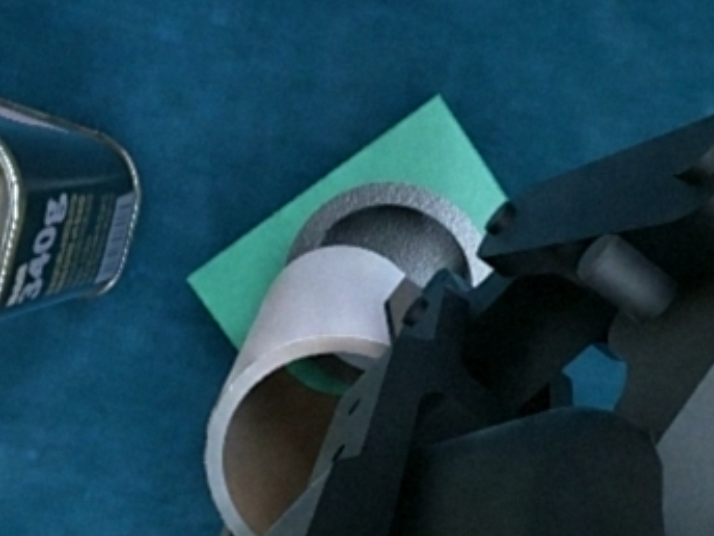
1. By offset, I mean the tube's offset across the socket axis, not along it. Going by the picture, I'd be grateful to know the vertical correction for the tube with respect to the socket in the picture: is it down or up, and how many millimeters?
Up, 10.0 mm
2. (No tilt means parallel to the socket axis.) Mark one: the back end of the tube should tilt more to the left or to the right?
left
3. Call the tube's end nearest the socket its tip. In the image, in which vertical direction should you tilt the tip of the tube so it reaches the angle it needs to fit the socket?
Down
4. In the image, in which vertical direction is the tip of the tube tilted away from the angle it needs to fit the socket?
Up
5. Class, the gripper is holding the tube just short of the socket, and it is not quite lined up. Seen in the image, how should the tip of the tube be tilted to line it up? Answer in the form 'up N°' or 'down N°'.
down 4°
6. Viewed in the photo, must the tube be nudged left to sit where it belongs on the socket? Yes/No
No
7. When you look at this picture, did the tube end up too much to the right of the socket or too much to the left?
left
